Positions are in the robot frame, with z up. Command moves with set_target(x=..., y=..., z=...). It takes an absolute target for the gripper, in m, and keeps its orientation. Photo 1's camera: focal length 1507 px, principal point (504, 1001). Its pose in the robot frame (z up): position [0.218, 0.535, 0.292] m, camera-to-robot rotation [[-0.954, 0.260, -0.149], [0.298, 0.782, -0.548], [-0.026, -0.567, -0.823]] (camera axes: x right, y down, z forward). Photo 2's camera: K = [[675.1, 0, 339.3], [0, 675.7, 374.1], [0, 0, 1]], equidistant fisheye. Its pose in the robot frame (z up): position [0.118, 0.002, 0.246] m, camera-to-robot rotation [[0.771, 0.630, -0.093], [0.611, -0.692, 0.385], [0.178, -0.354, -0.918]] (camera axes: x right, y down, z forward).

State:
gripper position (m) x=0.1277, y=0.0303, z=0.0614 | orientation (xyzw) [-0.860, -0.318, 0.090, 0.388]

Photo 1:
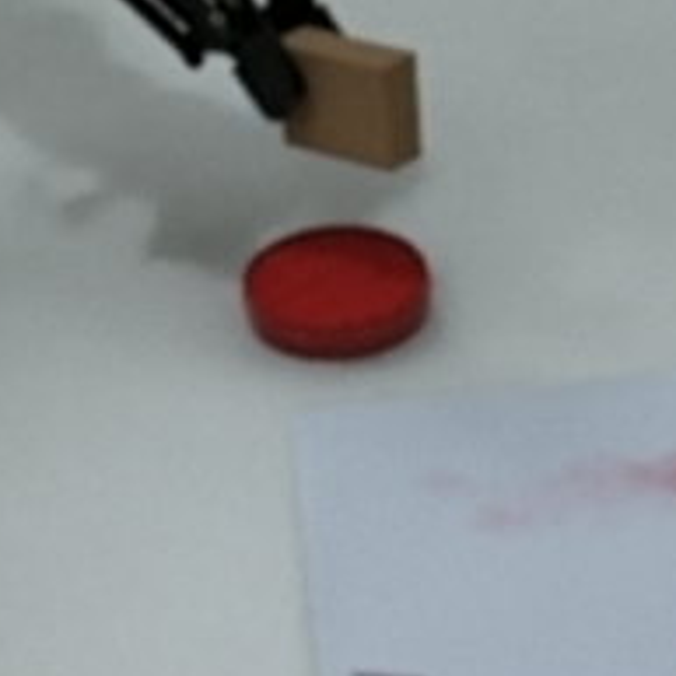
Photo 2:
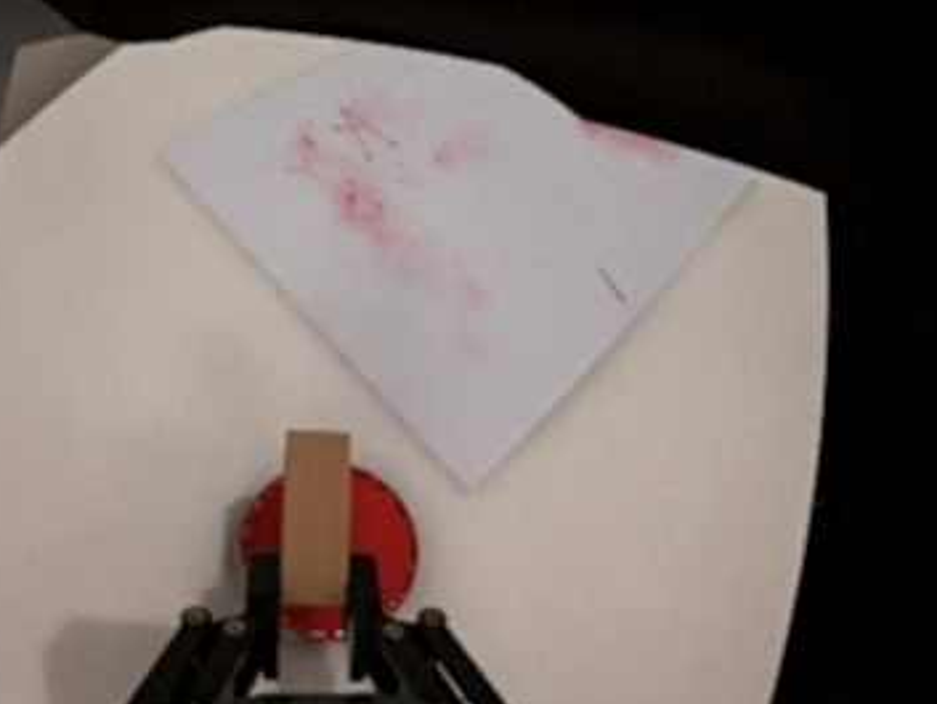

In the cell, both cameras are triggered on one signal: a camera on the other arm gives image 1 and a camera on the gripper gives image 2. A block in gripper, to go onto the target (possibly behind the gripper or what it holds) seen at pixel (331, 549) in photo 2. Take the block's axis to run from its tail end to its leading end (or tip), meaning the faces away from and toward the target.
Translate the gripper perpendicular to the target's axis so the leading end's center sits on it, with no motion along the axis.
set_target(x=0.1392, y=0.0358, z=0.0614)
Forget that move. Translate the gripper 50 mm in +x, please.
set_target(x=0.1777, y=0.0303, z=0.0614)
